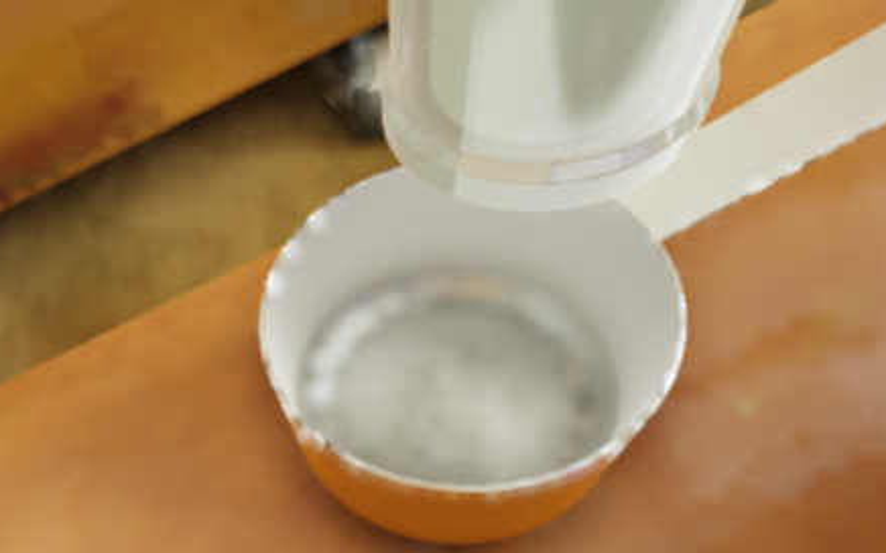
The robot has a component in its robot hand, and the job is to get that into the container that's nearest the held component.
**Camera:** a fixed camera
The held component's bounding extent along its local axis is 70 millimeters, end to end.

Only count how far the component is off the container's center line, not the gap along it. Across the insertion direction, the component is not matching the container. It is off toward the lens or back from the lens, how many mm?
Back from the lens, 13 mm.
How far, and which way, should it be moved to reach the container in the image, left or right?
5 mm left
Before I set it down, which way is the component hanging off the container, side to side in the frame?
Right
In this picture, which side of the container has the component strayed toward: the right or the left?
It has strayed toward the right.
